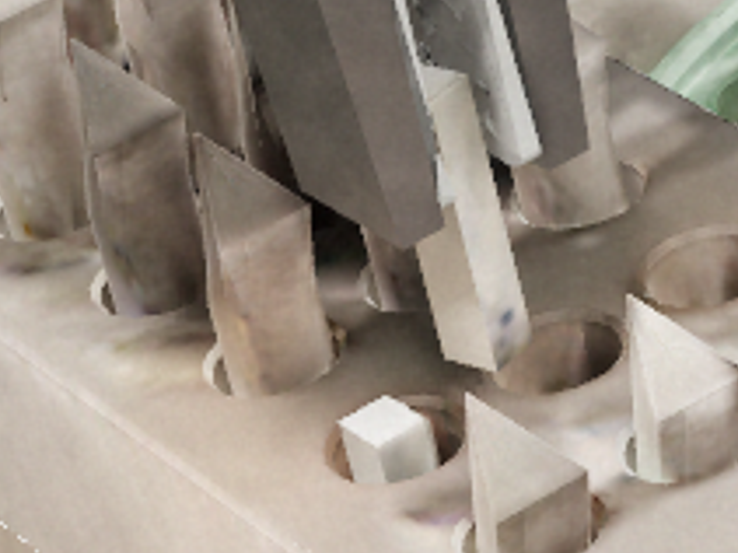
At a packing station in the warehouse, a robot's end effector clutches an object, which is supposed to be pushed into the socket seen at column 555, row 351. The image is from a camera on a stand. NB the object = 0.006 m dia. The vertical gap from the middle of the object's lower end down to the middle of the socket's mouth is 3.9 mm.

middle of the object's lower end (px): [492, 347]
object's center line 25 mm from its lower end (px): [429, 97]
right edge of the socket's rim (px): [623, 334]
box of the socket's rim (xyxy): [488, 313, 622, 390]
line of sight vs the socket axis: 58°
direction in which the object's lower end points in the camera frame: [0.23, 0.84, 0.50]
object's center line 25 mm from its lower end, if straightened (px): [431, 100]
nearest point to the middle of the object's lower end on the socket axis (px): [546, 314]

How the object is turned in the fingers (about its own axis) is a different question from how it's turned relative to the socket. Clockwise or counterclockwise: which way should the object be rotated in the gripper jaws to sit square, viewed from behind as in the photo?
Clockwise

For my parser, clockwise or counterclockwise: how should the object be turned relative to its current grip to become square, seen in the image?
clockwise

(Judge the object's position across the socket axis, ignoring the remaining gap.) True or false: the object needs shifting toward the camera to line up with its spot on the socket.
False
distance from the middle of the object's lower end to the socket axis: 6.1 mm
